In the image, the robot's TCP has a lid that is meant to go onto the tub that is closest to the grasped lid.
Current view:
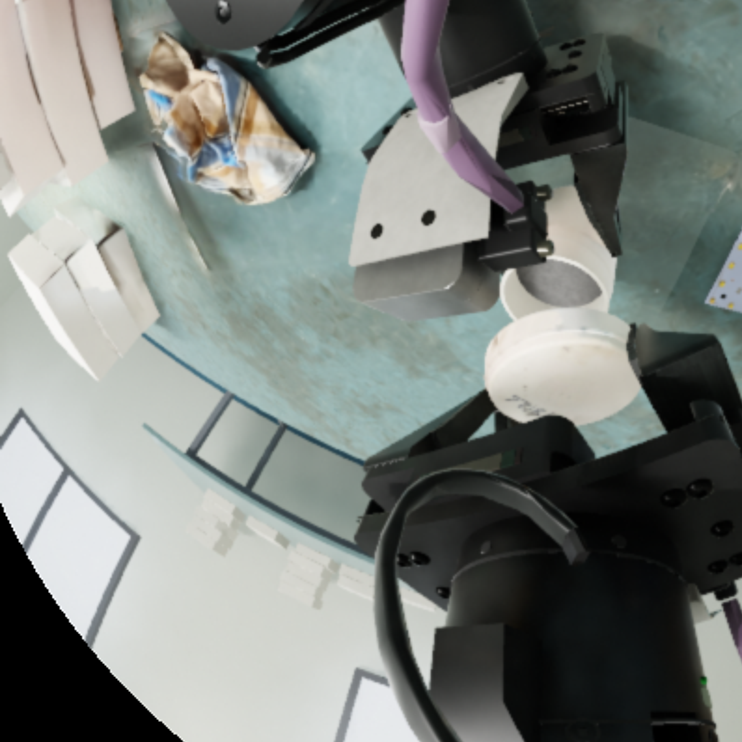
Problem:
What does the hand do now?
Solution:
Tilt the lid's tail end 16° to the left, pivoting on its leading end. Move the lid 10.4 mm to the left and 6.6 mm away from the viewer. Then slide it straight on.
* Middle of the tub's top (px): [553, 300]
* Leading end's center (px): [563, 359]
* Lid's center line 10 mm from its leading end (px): [565, 379]
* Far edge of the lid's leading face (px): [551, 400]
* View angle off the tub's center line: 43°
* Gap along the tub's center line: 39.4 mm
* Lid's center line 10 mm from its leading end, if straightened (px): [558, 378]
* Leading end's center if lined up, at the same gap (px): [536, 362]
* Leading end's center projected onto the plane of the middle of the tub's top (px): [577, 296]
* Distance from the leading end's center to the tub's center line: 12.3 mm
